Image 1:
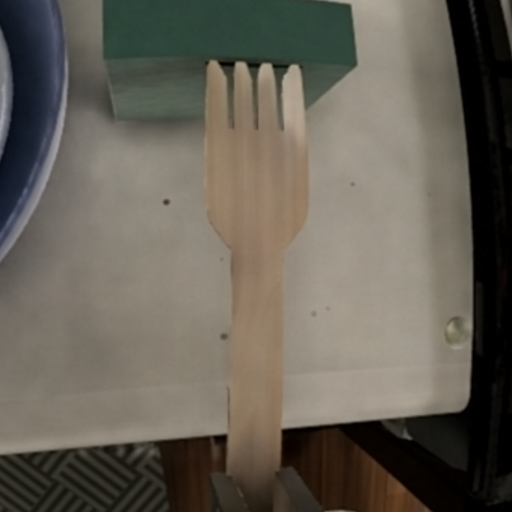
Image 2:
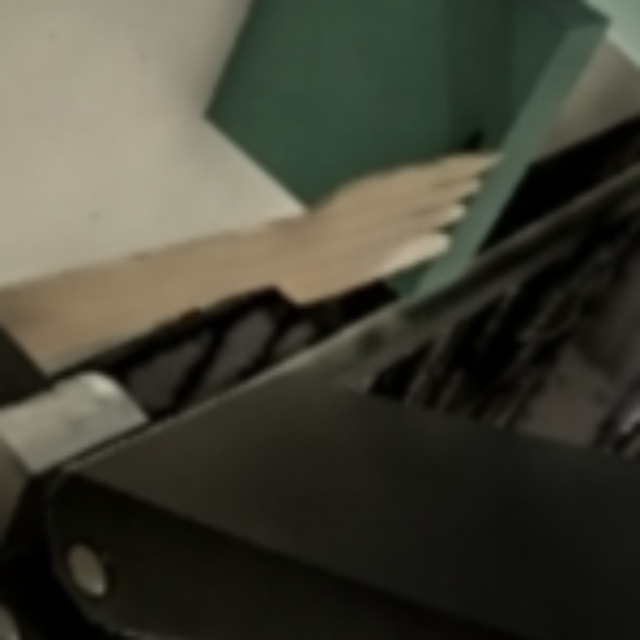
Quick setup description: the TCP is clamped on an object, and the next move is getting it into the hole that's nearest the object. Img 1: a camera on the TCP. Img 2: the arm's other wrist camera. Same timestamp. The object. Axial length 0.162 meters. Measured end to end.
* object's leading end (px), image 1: [253, 63]
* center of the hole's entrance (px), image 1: [254, 65]
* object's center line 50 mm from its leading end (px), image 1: [257, 238]
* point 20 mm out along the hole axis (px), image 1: [257, 129]
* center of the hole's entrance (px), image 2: [447, 182]
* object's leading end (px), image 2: [469, 198]
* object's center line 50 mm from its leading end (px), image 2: [304, 246]
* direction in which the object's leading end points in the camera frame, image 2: [0.69, -0.17, 0.70]
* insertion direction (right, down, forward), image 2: [0.65, -0.22, 0.73]
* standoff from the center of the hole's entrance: 2 mm
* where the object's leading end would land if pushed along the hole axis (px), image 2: [474, 196]
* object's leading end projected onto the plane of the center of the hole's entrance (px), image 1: [253, 57]
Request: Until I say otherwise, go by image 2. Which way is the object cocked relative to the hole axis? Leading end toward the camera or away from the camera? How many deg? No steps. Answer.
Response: toward, 2 deg
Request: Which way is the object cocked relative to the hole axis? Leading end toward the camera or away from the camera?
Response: toward
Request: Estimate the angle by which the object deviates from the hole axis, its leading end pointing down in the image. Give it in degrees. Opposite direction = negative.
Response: 4
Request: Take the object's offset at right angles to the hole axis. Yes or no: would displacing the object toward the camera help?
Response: No
